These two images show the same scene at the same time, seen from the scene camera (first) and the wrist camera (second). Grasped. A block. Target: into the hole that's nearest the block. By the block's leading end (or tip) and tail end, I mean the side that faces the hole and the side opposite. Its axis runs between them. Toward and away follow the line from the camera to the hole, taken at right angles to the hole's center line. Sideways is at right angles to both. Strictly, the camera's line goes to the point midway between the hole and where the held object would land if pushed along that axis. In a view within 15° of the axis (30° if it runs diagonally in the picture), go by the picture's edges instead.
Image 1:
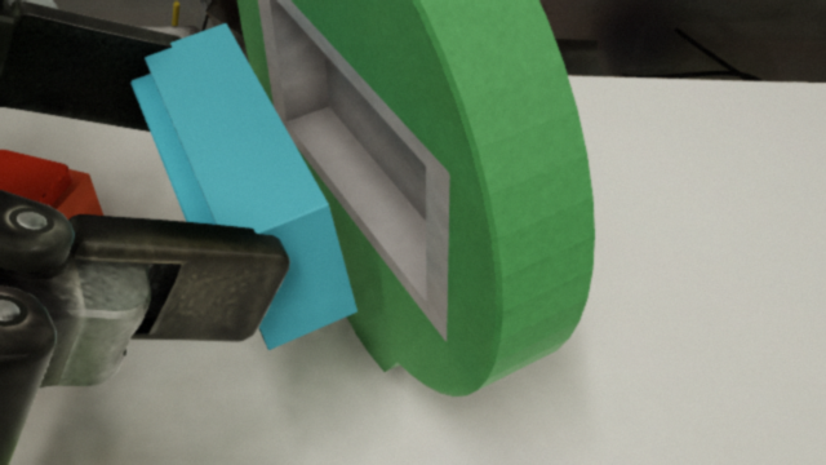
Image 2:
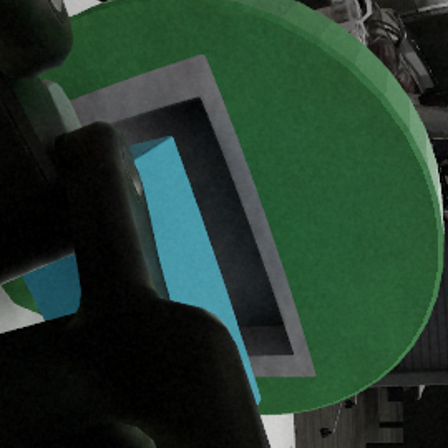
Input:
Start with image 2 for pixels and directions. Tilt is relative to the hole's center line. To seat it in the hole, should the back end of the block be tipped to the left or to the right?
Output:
right

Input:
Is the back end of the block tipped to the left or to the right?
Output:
left

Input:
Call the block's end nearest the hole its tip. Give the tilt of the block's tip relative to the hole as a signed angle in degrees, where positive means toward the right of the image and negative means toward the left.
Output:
+9°
